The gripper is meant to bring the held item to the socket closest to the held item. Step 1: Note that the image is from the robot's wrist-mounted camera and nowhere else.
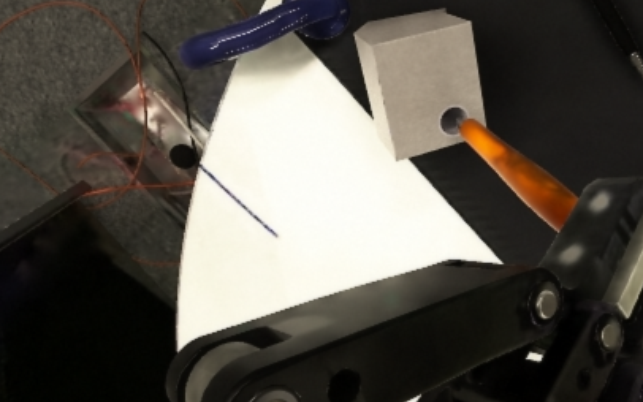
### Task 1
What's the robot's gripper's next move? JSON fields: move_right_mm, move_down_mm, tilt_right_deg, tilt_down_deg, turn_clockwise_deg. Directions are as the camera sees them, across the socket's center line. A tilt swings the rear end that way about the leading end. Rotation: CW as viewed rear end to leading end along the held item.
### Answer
{"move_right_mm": -1.1, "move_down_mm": 1.6, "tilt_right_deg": 4, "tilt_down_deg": 2, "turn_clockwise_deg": 0}
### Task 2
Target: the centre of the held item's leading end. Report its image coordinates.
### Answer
x=458, y=119
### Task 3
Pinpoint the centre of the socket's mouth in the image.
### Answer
x=454, y=121
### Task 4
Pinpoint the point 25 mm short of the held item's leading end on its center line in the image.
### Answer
x=475, y=134
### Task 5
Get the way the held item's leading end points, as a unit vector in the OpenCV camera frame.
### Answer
[-0.28, -0.31, 0.91]
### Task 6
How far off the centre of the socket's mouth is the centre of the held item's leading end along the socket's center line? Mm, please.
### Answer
3.0 mm
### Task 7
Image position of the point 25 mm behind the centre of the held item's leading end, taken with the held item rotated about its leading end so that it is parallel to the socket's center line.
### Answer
x=479, y=135
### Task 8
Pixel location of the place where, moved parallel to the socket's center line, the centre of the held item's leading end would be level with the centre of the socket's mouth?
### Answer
x=456, y=117
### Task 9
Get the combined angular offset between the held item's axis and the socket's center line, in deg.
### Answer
5°
